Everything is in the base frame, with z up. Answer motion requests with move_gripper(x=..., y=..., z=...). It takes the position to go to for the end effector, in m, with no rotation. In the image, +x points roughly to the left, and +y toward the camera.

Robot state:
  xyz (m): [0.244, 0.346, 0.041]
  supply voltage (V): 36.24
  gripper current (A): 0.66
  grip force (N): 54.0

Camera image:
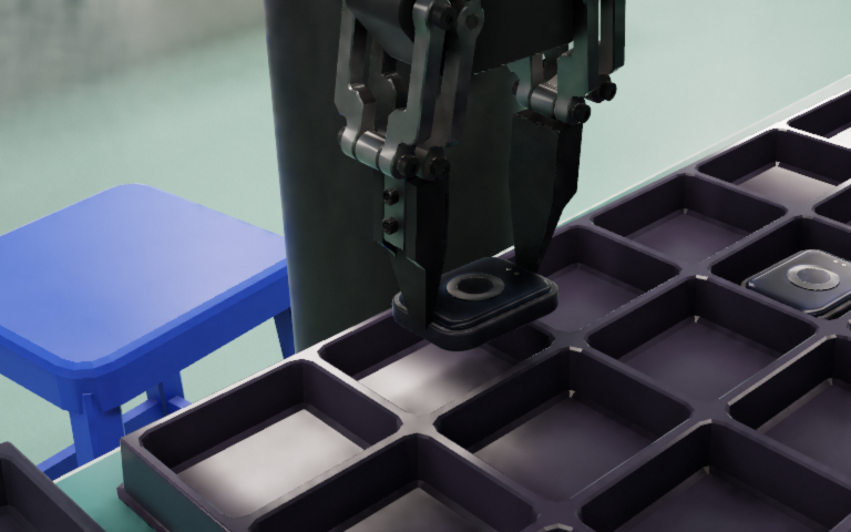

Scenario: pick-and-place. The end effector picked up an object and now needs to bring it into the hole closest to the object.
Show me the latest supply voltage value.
36.24 V
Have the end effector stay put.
move_gripper(x=0.244, y=0.346, z=0.041)
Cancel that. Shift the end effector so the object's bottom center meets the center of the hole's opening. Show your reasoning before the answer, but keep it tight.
Now at [0.244, 0.346, 0.041]
Move by [0.014, -0.004, -0.015]
x: 0.244 + 0.014 = 0.258
y: 0.346 - 0.004 = 0.342
z: 0.041 - 0.015 = 0.026
=> move_gripper(x=0.258, y=0.342, z=0.026)
